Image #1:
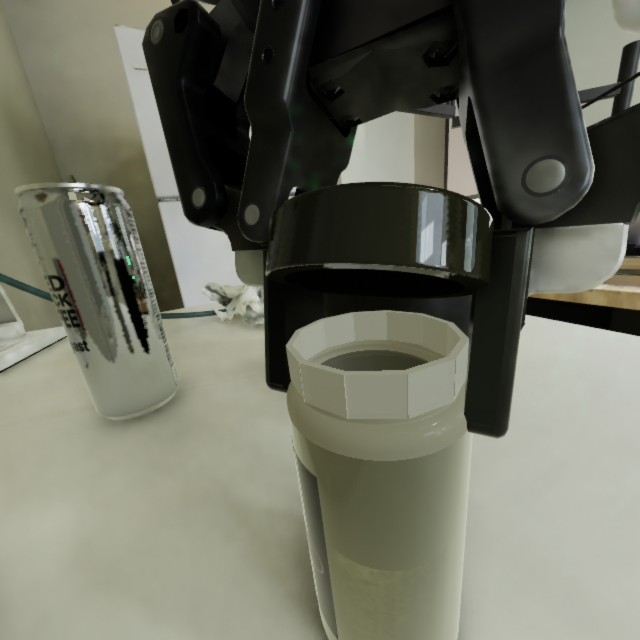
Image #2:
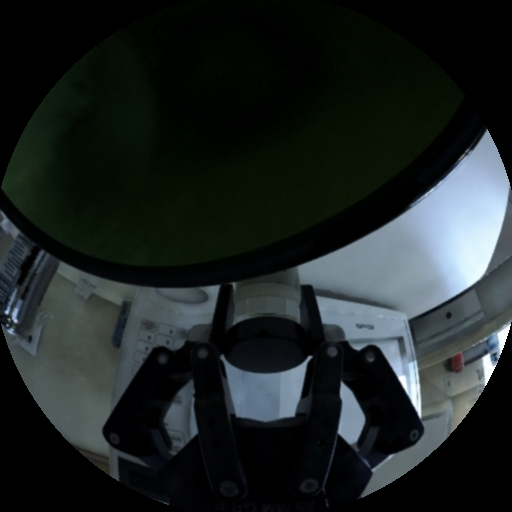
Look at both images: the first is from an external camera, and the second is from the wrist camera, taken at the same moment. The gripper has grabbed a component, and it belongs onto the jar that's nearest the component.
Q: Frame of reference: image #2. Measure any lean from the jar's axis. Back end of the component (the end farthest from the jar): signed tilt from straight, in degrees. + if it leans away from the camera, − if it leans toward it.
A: -20°
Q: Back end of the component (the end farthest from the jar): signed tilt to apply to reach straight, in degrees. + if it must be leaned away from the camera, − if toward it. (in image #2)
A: 20°
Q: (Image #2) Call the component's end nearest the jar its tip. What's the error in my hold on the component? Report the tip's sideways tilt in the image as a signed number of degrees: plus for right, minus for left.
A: -2°
